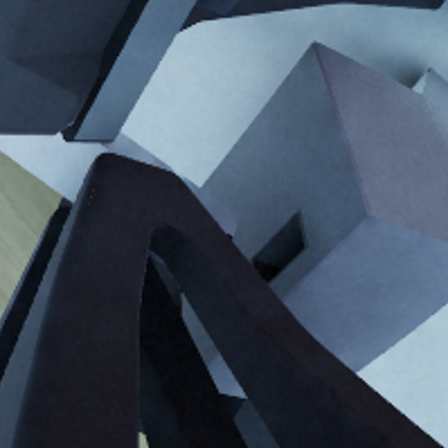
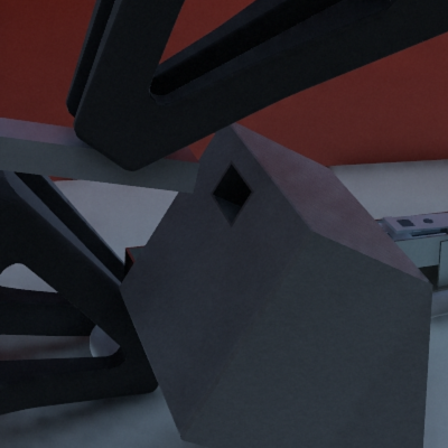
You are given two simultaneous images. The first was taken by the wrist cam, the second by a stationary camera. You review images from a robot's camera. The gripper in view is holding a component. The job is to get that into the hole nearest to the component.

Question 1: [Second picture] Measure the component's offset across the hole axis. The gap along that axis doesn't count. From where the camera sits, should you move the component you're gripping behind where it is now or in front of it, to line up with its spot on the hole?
Behind

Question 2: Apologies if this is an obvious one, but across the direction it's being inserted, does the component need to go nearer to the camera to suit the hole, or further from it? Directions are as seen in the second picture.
further

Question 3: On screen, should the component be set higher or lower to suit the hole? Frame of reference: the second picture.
lower

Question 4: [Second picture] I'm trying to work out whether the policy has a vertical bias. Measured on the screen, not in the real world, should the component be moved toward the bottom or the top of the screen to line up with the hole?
Bottom

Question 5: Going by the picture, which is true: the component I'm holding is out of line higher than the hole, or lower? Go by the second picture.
higher

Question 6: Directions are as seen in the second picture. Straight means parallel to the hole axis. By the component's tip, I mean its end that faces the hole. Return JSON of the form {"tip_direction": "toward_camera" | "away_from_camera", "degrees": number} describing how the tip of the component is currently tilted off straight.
{"tip_direction": "toward_camera", "degrees": 8.8}

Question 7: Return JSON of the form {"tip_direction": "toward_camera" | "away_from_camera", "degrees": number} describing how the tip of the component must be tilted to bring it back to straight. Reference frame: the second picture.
{"tip_direction": "away_from_camera", "degrees": 8.8}

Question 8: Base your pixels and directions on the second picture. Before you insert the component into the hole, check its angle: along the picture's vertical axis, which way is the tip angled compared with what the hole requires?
Up

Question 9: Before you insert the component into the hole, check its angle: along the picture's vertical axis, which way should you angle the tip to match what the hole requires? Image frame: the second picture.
Down
